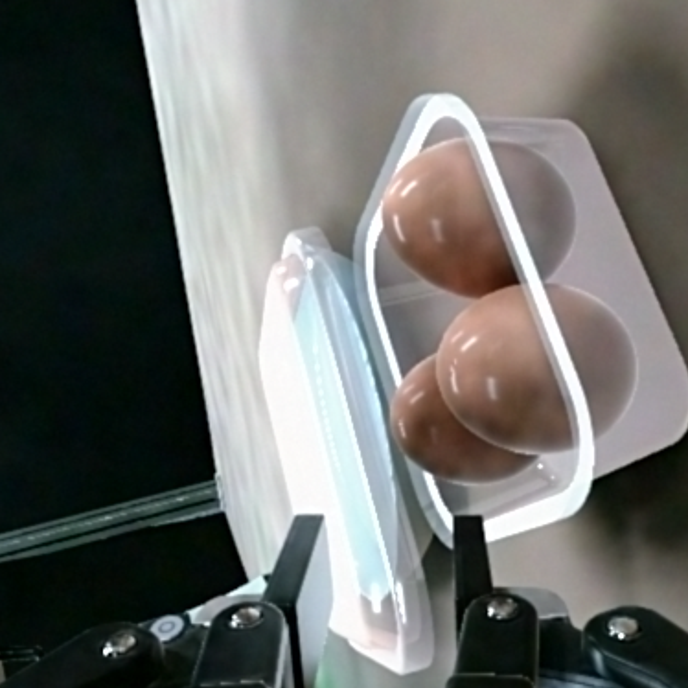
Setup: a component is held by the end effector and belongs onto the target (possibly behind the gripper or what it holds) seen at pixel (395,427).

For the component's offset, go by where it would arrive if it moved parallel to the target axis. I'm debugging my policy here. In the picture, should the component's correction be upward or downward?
Upward
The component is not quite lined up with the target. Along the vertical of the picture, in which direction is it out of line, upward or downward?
Downward
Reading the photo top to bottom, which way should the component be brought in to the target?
Toward the top
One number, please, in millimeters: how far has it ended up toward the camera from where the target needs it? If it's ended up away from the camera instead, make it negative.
-2.8 mm
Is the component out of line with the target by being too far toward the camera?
No
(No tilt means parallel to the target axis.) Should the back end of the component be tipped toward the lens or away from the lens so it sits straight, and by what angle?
Toward the lens, 4°
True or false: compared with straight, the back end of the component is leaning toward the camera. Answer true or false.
false
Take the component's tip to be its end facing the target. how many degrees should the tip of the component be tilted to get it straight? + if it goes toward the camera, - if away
-4°
